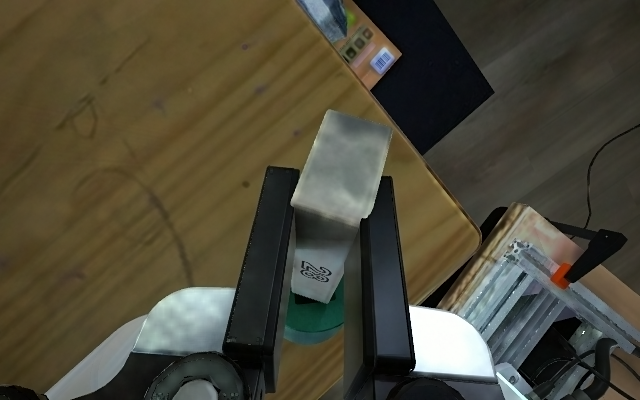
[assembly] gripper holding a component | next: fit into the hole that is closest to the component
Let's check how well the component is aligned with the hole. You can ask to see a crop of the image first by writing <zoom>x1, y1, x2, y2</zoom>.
<zoom>170, 130, 440, 400</zoom>
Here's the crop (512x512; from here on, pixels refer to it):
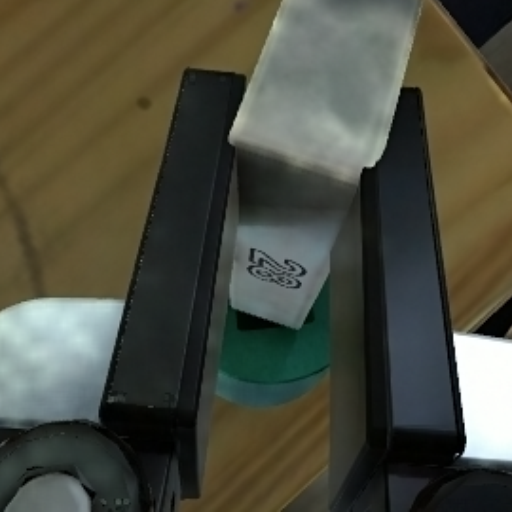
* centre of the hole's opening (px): [269, 265]
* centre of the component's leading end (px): [282, 262]
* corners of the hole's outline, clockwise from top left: [227, 211], [298, 204], [315, 323], [237, 331]
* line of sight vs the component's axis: 16°
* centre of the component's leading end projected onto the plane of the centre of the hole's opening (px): [282, 264]
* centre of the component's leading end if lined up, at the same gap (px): [269, 263]
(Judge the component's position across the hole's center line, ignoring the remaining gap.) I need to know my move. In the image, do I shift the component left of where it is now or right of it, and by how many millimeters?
Left of it, 3 mm
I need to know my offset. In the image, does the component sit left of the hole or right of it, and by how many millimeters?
Right of it, 3 mm
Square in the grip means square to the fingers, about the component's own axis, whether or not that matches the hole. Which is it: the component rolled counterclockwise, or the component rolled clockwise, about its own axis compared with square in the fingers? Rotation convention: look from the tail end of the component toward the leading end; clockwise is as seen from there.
clockwise
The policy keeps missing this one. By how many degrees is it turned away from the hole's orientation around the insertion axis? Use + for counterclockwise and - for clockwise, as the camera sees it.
-24°
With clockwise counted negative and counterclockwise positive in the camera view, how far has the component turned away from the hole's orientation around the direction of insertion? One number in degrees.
-24°
